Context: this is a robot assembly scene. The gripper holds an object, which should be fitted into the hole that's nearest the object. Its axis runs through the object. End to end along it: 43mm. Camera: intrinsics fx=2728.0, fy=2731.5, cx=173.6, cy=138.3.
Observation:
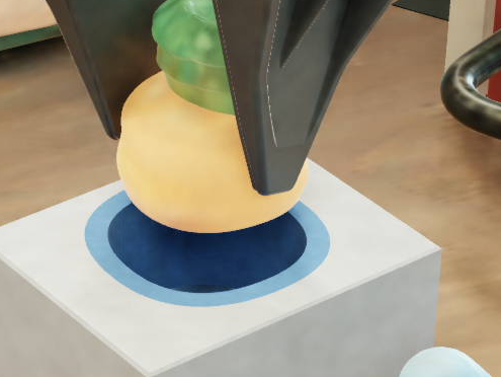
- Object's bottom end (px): [210, 186]
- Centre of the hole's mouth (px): [206, 236]
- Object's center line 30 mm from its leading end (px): [217, 58]
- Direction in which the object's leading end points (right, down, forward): [-0.04, 0.86, 0.51]
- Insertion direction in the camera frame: [-0.02, 0.85, 0.52]
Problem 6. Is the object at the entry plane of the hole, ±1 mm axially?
No
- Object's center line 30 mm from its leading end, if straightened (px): [214, 59]
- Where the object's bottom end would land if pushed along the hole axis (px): [209, 211]
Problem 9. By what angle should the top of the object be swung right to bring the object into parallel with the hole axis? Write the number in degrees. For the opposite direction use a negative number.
-1
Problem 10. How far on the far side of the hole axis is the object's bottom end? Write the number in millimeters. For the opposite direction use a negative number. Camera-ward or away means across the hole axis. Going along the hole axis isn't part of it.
9.3
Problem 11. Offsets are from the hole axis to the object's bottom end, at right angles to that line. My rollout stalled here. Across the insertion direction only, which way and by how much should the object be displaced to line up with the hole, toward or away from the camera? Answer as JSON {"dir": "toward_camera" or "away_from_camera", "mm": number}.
{"dir": "toward_camera", "mm": 9.3}
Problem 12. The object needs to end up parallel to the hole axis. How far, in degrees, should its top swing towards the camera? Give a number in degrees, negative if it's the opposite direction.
1
